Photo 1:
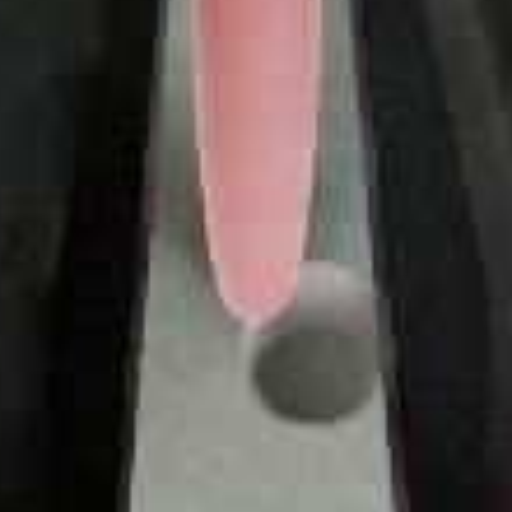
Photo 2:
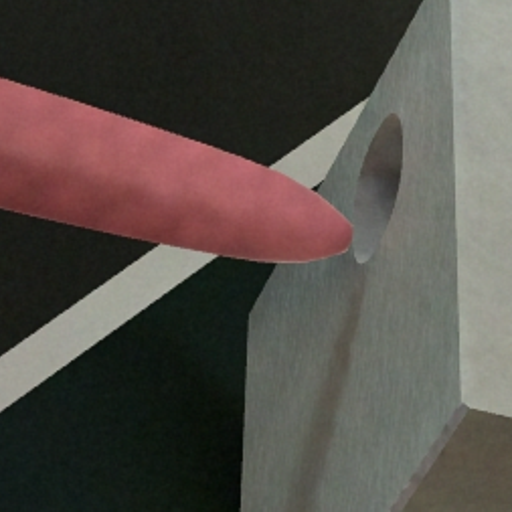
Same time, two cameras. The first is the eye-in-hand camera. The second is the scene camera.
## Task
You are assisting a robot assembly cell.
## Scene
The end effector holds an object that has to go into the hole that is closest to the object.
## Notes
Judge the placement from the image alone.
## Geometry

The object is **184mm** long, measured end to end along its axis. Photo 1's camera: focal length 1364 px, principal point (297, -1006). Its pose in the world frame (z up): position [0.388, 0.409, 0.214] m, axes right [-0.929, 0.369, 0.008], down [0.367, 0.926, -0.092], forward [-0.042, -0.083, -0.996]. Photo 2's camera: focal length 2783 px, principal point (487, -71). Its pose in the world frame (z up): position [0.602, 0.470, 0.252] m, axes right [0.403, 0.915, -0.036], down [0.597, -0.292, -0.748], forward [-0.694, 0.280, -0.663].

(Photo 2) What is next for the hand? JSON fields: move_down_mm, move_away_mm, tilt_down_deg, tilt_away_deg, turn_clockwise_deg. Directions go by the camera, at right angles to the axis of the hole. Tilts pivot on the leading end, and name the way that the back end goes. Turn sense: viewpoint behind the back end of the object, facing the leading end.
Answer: {"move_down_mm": -5.1, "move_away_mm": 3.2, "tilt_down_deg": 1, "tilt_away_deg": 0, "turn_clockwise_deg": 0}
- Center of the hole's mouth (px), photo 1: (313, 339)
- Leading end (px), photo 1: (256, 309)
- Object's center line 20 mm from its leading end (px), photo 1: (256, 187)
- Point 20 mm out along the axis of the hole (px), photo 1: (314, 213)
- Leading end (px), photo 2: (348, 238)
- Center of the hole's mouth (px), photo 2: (377, 187)
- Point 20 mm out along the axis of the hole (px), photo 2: (173, 136)
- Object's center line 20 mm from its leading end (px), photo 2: (141, 182)
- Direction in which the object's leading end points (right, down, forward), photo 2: [0.92, 0.28, 0.29]
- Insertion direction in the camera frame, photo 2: [0.92, 0.26, 0.28]
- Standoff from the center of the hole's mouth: 2.4 mm
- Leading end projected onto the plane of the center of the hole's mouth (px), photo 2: (372, 244)
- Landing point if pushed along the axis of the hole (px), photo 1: (256, 323)
